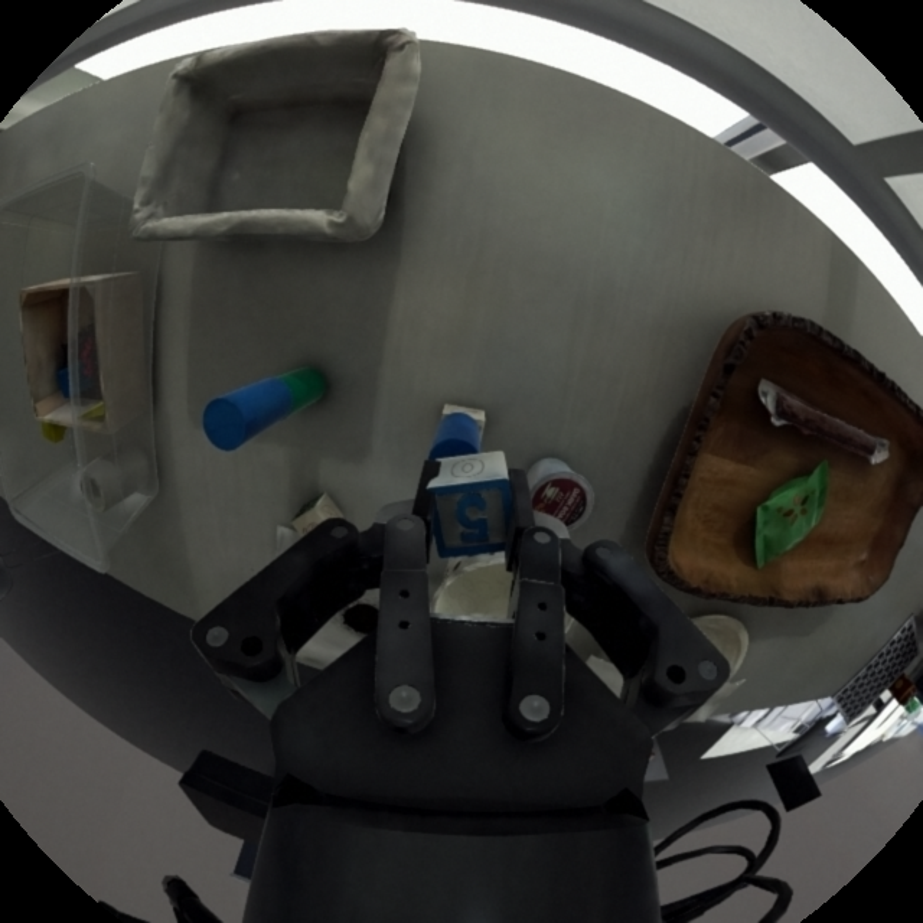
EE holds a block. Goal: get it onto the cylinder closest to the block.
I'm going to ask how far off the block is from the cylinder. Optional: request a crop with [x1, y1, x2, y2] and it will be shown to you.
[410, 360, 570, 520]
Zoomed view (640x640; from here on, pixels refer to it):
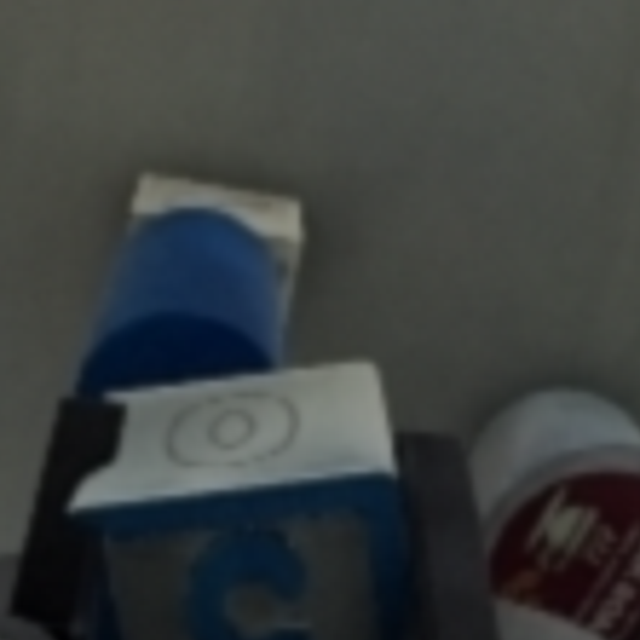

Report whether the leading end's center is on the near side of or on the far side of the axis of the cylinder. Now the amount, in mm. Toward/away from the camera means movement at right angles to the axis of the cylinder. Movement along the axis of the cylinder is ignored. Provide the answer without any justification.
near side, 9 mm

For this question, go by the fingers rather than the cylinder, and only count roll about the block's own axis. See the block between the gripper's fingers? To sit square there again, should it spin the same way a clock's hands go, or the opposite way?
It should spin the same way as a clock's hands, by 13.2°.

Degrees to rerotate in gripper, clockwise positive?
+13.2°
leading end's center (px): (253, 507)
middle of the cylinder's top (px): (178, 411)
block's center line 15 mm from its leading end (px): (253, 571)
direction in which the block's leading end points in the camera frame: [0.03, -0.36, 0.93]
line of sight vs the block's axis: 24.8°
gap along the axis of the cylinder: 49 mm
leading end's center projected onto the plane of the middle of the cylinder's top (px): (253, 355)
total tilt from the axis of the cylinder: 0.1°
